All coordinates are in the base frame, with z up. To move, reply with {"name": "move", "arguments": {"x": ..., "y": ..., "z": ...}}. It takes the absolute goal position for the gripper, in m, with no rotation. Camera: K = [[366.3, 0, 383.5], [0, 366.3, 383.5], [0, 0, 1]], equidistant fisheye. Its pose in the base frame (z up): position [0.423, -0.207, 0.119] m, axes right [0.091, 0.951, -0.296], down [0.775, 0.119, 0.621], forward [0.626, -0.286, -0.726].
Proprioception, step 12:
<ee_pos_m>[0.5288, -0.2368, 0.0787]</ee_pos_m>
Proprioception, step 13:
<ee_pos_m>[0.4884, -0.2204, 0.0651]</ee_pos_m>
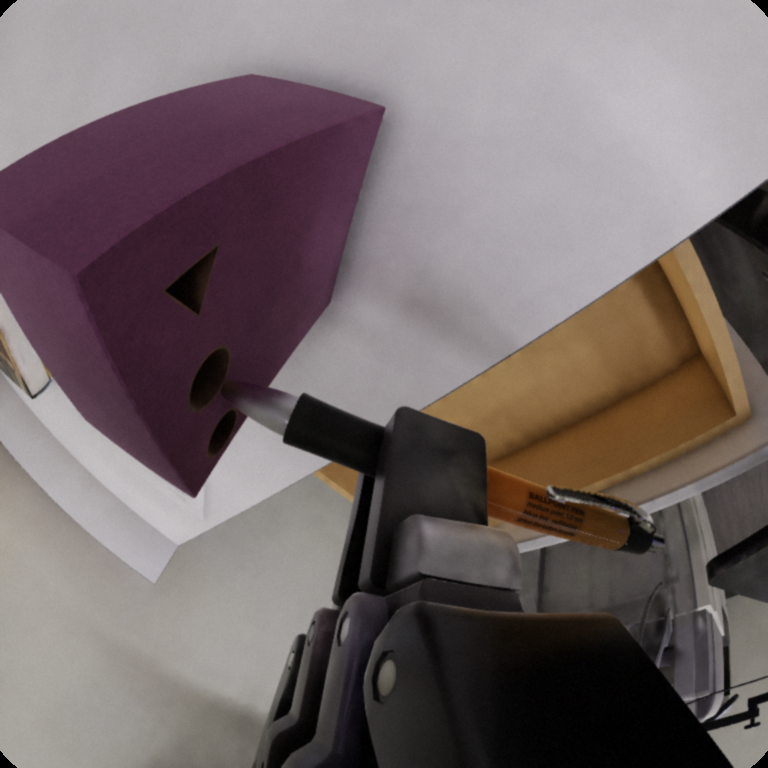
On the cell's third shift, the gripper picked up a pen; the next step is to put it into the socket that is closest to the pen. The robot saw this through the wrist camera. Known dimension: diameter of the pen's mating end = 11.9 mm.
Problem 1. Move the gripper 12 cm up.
{"name": "move", "arguments": {"x": 0.4884, "y": -0.2204, "z": 0.1851}}
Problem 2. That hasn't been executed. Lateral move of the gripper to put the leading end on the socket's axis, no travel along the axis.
{"name": "move", "arguments": {"x": 0.4847, "y": -0.2186, "z": 0.0678}}
